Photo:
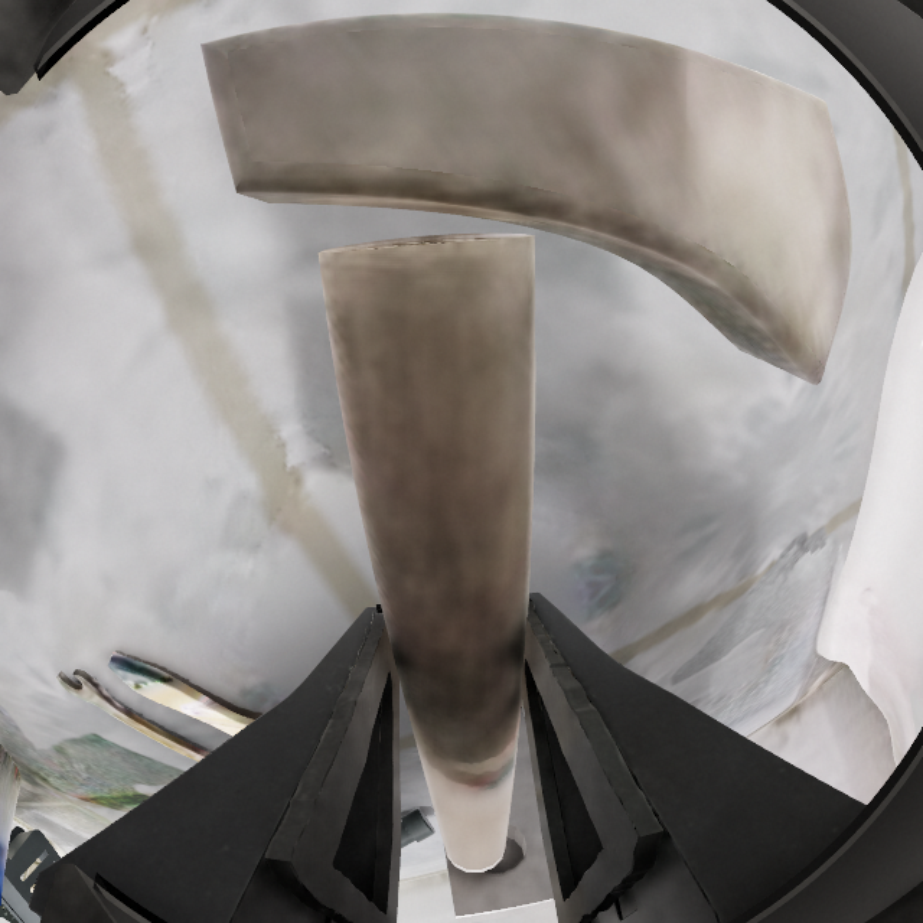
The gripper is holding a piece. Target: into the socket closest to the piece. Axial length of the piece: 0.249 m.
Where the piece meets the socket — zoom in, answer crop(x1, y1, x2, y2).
crop(400, 760, 550, 910)
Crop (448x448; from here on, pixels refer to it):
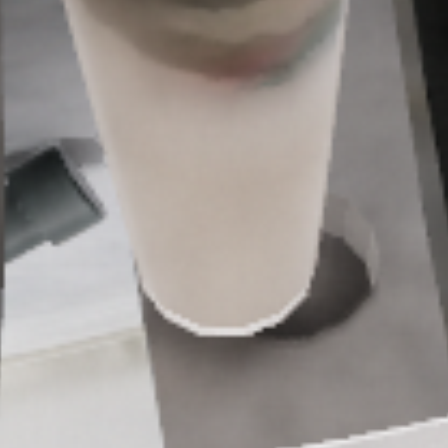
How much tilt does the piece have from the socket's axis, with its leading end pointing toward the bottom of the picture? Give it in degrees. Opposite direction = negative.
0
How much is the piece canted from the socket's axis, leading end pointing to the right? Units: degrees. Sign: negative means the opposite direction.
0
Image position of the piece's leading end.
[227, 259]
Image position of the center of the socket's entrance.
[288, 260]
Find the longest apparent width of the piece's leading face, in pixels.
177
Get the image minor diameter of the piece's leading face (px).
151
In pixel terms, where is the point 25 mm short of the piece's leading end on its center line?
[218, 215]
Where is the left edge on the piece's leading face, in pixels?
[138, 261]
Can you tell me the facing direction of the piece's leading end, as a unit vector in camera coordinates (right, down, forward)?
[0.07, 0.87, 0.48]
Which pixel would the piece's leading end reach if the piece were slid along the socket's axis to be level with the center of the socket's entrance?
[228, 270]
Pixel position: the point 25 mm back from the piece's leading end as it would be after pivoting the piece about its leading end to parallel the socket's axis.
[219, 215]
